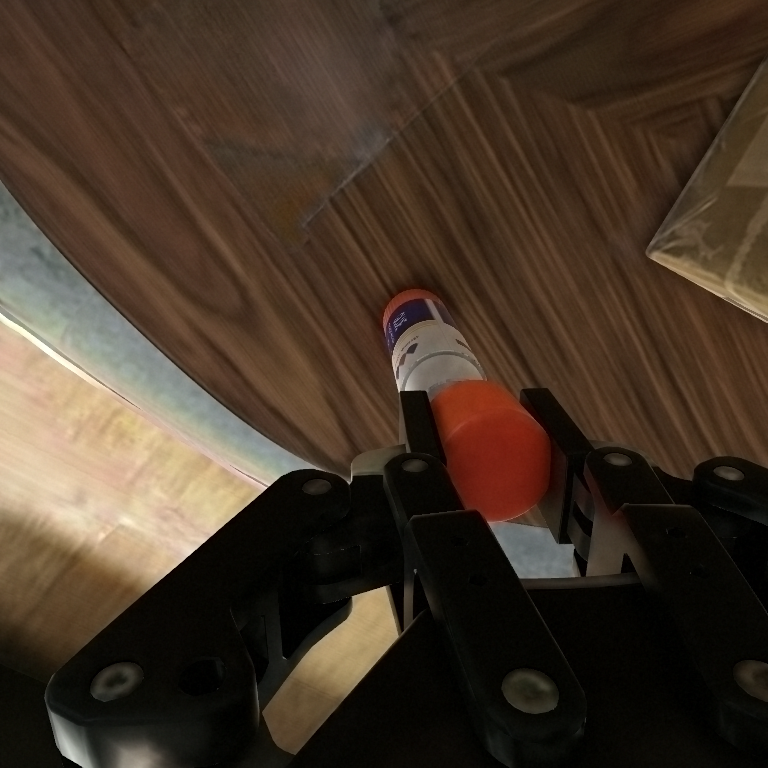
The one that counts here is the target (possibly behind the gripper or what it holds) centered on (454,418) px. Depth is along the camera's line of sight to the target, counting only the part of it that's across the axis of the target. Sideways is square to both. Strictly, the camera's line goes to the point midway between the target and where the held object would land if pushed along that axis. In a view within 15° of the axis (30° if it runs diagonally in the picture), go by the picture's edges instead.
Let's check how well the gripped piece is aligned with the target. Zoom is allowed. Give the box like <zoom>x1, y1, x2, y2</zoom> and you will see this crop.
<zoom>400, 330, 610, 540</zoom>
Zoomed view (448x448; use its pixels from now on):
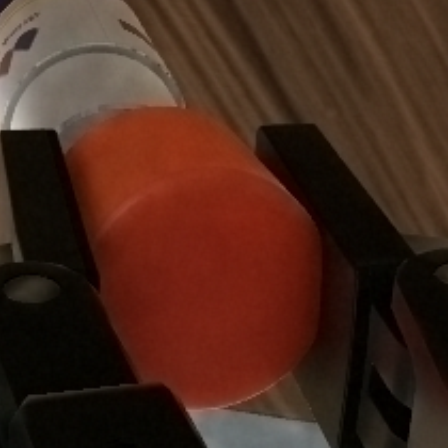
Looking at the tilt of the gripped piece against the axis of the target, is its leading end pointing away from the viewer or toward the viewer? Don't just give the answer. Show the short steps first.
If it were straight, the gripped piece would be seen about 28° from end-on
It's seen about 22° from end-on
Its rear end leans 28 - 22 = 6° toward the viewer, so its leading end points away from the viewer
Final answer: Away
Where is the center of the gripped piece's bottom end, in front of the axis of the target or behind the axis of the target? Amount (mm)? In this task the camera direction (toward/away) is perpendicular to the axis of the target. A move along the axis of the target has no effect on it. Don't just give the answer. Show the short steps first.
Leading end at (154, 214), target at (117, 188)
Gap along the axis ≈ 14.2 mm
Pushed straight on, it lands at (133, 167)
Its miss has a component of 13.6 px toward the viewer
Scale that way ≈ 7.03 px/mm
Offset = 13.6 / 7.03 = 1.9 mm
Final answer: In front, 1.9 mm
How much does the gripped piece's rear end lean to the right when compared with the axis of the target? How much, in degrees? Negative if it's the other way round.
3
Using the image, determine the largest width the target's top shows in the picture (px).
185 px
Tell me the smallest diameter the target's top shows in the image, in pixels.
165 px
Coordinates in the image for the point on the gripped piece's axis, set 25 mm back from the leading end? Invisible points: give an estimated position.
(204, 293)
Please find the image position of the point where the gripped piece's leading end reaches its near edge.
(112, 115)
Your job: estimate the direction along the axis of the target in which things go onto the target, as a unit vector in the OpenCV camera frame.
[-0.07, -0.36, 0.93]
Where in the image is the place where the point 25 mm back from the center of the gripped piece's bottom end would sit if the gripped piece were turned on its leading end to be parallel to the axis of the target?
(201, 319)
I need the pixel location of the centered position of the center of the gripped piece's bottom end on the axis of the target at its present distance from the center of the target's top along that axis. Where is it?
(136, 237)
